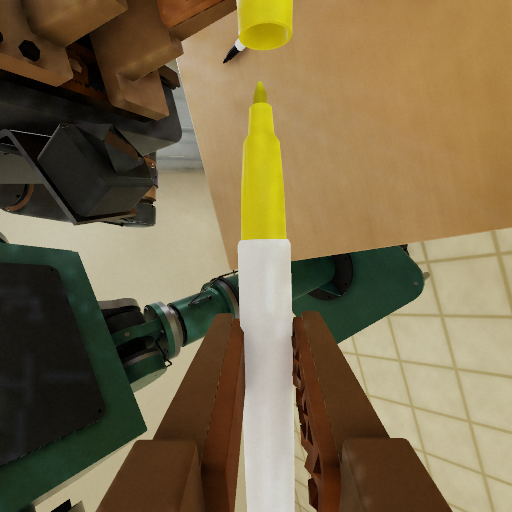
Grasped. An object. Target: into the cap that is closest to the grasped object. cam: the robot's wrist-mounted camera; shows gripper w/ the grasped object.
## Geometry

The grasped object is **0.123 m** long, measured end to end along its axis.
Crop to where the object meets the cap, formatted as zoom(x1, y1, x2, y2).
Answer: zoom(130, 0, 390, 260)
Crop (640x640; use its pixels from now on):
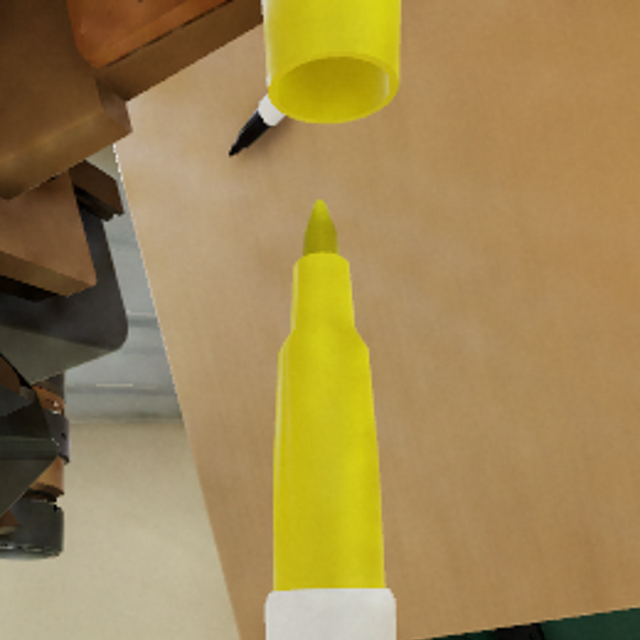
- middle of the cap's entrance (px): (333, 91)
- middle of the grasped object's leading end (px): (319, 203)
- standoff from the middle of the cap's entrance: 13.0 mm
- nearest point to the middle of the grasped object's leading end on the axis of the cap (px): (336, 234)
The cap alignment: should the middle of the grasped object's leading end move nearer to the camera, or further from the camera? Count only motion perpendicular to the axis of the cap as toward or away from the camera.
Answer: further
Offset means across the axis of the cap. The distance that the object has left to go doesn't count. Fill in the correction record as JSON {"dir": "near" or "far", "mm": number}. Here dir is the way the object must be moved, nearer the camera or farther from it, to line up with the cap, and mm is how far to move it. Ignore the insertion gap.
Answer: {"dir": "far", "mm": 9.0}
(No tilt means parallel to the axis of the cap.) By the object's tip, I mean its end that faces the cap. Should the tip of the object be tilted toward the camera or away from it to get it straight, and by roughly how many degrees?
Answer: Toward the camera, 14°
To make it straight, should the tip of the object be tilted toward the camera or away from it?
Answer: The tip should be tilted 14° toward the camera.
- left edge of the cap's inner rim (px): (275, 94)
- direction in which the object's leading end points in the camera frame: [-0.03, -1.00, -0.01]
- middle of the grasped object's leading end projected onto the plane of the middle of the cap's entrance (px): (314, 36)
